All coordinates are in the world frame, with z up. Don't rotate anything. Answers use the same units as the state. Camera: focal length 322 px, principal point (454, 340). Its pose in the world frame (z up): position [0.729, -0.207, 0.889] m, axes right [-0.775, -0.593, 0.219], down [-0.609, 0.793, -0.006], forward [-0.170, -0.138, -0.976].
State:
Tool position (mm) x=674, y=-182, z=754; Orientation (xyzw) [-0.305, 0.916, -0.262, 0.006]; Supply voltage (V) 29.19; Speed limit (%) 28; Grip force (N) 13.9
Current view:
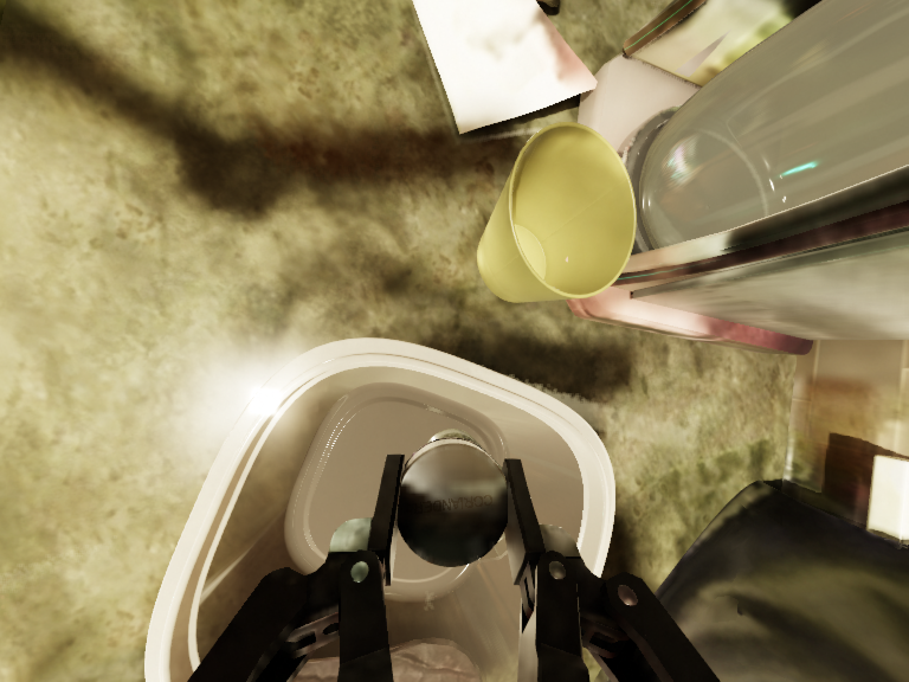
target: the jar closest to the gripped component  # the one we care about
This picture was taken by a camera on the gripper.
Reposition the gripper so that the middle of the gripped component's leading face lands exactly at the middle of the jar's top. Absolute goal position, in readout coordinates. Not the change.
x=648, y=-179, z=746
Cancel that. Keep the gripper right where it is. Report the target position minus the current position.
x=0, y=0, z=0
